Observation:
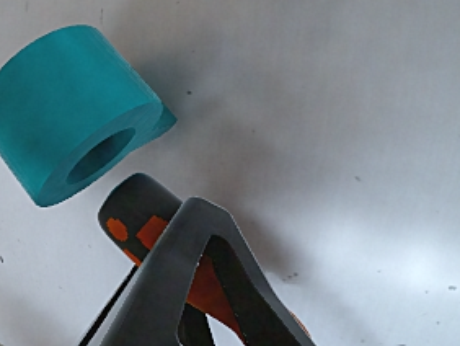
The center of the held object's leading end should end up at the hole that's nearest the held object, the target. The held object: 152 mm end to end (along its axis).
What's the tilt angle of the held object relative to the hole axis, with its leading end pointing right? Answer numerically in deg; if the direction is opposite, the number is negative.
-8
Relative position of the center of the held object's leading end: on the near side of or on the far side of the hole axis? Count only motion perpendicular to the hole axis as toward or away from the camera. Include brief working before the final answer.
Leading end at [114, 190], hole at [101, 156]
Gap along the axis ≈ 8.5 mm
Pushed straight in, it lands at [97, 170]
Its miss has a component of 8.5 px to the far side
Scale that way ≈ 0.76 px/mm
Offset = 8.5 / 0.76 = 11.2 mm
Answer: far side
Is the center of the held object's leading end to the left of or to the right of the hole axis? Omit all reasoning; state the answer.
left
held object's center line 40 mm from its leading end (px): [207, 275]
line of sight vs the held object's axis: 81°
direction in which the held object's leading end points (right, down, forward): [-0.74, -0.67, -0.06]
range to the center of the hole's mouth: 11.7 cm
